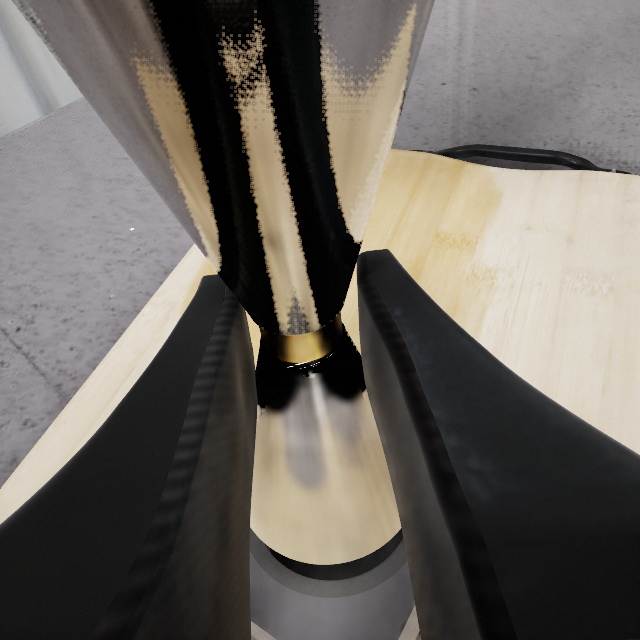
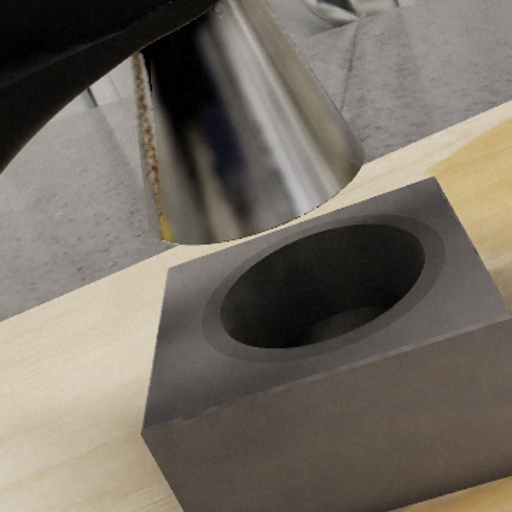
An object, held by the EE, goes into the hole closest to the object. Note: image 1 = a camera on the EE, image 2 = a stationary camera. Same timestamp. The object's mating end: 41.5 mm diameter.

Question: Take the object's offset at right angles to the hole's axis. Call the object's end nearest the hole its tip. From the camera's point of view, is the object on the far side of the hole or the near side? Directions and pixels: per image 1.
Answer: The near side

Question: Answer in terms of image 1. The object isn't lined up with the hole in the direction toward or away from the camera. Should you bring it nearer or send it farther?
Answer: Farther

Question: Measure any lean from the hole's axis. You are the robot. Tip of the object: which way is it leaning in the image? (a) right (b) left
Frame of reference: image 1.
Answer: b
